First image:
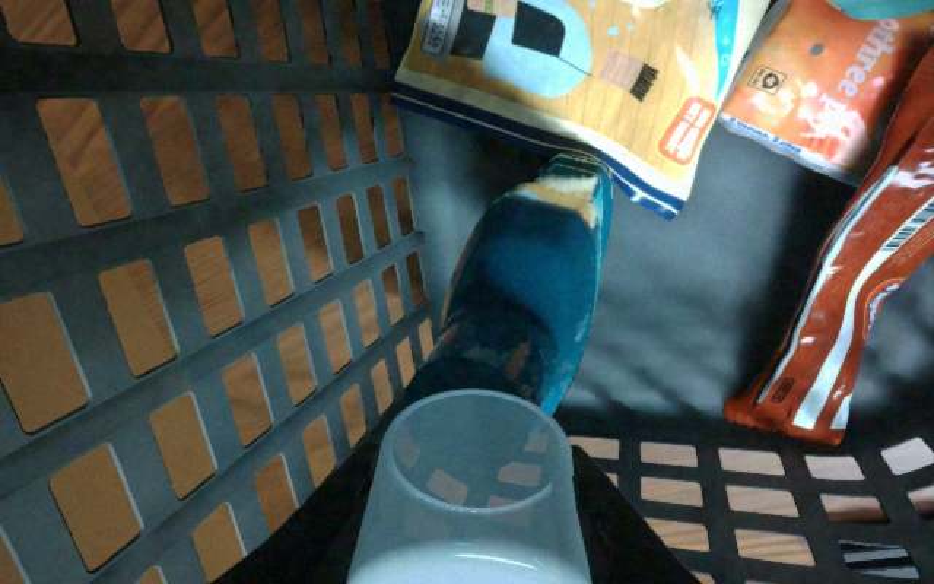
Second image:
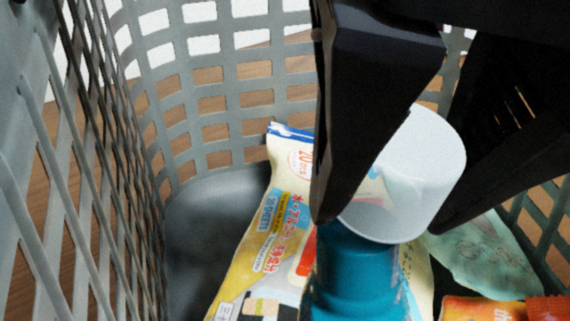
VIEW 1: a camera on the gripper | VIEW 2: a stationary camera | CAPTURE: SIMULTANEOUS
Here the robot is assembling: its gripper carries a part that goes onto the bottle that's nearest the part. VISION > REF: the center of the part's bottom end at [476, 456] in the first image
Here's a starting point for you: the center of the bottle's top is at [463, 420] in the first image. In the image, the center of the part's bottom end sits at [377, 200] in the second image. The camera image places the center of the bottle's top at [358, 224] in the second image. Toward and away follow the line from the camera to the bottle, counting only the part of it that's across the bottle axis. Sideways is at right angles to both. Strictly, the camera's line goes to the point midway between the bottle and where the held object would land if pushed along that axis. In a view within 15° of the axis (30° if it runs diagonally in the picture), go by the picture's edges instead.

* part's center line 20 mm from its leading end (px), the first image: [470, 569]
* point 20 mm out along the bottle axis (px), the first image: [426, 491]
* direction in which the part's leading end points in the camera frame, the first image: [0.06, -0.54, 0.84]
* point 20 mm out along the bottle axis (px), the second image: [361, 171]
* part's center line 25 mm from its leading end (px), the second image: [407, 141]
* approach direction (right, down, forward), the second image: [0.03, 0.82, 0.57]
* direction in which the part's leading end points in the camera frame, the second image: [-0.23, 0.68, 0.69]
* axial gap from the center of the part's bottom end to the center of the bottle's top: 9.2 mm
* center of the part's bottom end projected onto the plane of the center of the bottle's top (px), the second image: [375, 223]
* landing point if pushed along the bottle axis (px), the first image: [489, 426]
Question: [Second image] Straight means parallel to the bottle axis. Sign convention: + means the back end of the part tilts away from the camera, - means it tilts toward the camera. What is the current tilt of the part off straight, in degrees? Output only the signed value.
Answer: -9
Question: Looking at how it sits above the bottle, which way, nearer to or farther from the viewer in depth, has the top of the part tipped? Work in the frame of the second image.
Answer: Toward the viewer
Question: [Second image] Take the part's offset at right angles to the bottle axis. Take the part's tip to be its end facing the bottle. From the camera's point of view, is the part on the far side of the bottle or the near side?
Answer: The far side
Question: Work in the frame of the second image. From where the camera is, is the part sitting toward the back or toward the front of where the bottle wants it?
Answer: back
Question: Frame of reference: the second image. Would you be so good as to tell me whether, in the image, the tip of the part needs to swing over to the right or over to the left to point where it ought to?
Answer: It needs to swing 16° over to the right.
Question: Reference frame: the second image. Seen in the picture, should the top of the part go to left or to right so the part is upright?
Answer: left
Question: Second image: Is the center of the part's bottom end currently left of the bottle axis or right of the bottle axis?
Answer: right
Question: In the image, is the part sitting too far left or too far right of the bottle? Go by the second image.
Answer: Right
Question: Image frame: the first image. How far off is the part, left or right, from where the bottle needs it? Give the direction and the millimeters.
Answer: 5.0 mm right
